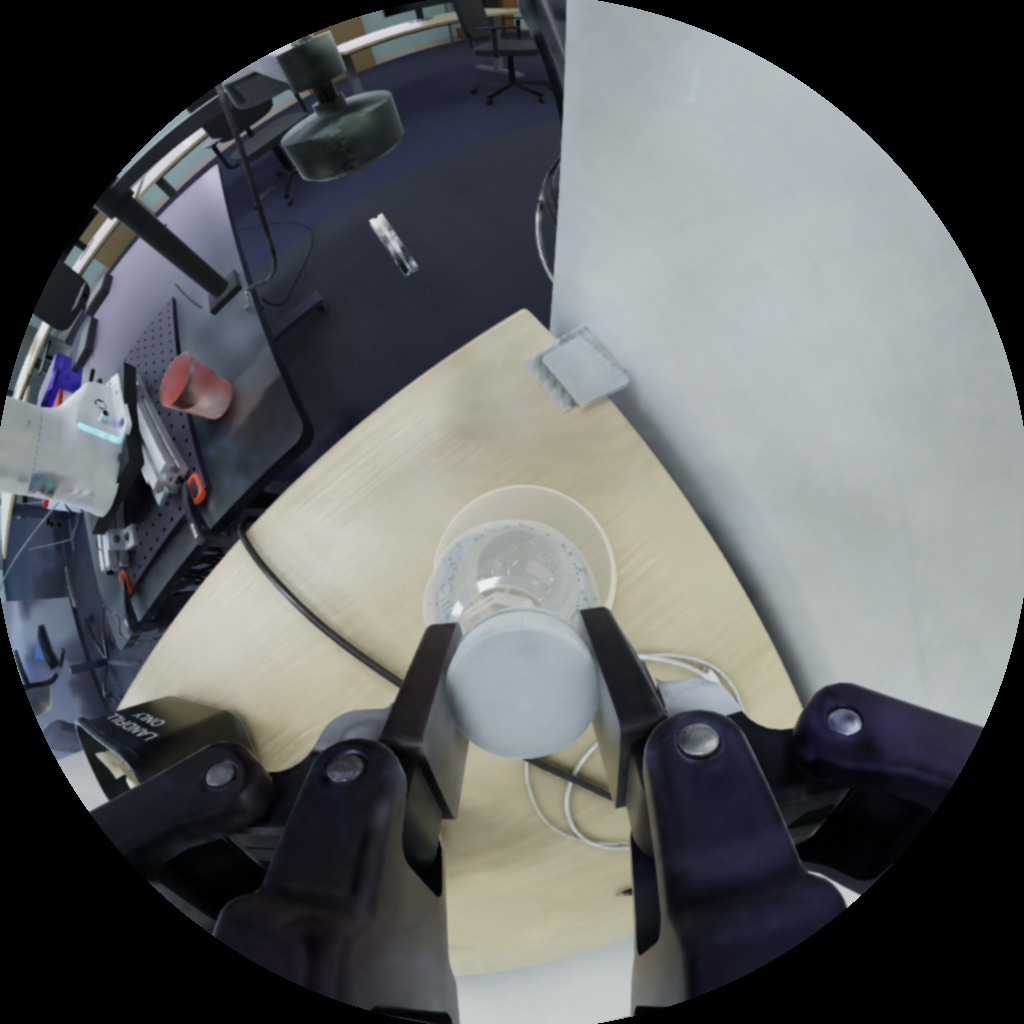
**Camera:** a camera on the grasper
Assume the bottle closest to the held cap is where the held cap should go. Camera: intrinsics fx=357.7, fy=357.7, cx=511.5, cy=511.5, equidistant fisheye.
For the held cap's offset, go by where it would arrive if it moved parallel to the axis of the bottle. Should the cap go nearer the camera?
Yes
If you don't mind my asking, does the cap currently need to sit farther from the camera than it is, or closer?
closer
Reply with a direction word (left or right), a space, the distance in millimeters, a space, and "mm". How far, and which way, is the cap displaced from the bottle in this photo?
right 5.4 mm
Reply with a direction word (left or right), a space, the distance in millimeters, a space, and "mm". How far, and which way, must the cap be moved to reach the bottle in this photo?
left 5.4 mm
